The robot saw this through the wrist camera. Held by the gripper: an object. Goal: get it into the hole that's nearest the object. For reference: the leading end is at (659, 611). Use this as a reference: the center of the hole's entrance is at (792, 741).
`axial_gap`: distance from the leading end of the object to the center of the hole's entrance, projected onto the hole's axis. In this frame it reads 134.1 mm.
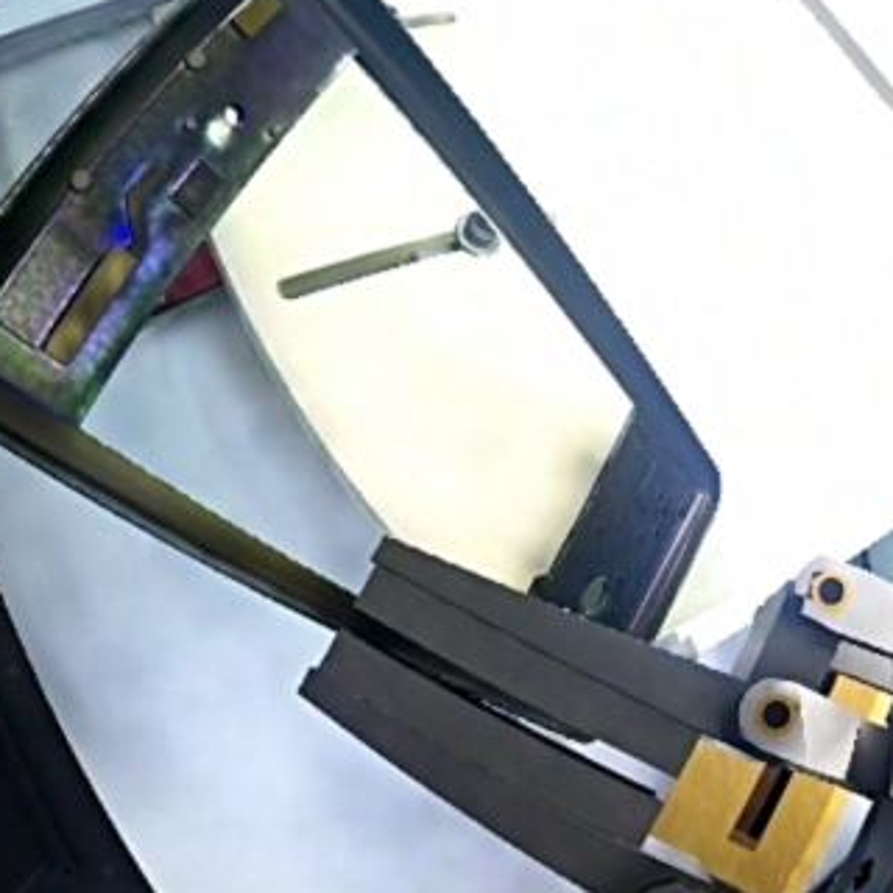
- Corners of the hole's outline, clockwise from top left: (822, 645), (846, 653), (758, 840), (733, 828)
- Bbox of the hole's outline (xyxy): [733, 645, 846, 840]
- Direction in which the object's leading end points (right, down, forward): [0.49, 0.46, 0.74]
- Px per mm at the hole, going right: 2.4
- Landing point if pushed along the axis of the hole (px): (782, 737)
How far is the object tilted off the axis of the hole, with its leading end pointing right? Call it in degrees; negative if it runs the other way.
-0.6
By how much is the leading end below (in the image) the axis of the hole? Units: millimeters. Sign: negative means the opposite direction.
-2.9
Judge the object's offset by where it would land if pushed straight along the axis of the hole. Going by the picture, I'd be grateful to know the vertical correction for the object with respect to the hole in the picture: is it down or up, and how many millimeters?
Down, 2.9 mm
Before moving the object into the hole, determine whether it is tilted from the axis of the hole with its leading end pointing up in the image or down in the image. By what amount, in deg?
Up, 4.1 degrees
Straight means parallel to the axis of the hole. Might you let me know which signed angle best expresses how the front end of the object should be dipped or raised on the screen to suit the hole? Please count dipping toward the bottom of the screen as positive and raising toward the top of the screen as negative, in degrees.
+4.1°
